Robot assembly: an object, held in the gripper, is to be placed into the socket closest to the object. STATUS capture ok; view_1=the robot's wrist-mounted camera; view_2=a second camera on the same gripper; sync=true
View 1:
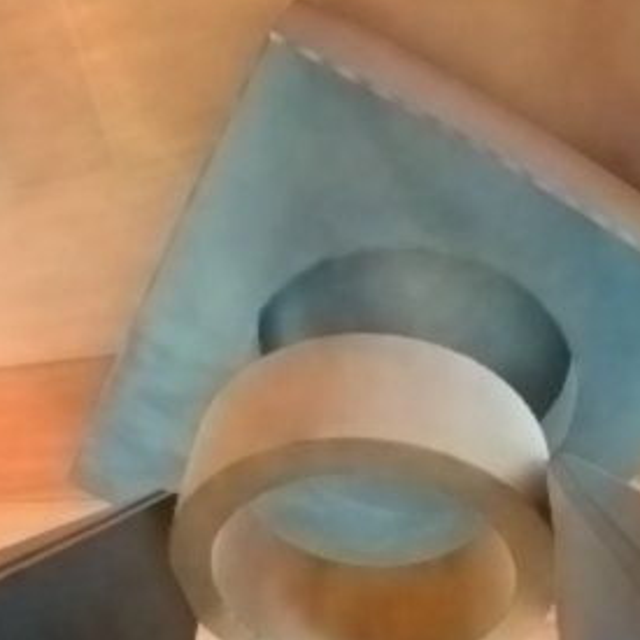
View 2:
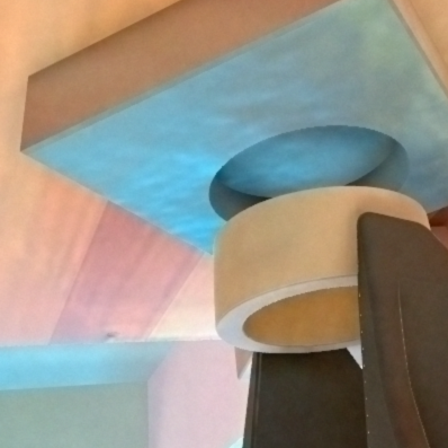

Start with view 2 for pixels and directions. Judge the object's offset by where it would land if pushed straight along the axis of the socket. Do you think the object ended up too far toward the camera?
Yes
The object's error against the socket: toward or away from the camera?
Toward
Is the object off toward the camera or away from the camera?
toward the camera
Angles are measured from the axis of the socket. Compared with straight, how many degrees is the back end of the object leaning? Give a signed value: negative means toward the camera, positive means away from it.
+2°
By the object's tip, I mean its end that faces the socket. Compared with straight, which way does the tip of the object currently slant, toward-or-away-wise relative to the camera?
Toward the camera
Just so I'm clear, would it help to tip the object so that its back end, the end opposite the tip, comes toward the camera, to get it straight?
Yes
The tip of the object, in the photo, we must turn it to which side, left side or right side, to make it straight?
left
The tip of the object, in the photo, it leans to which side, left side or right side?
right
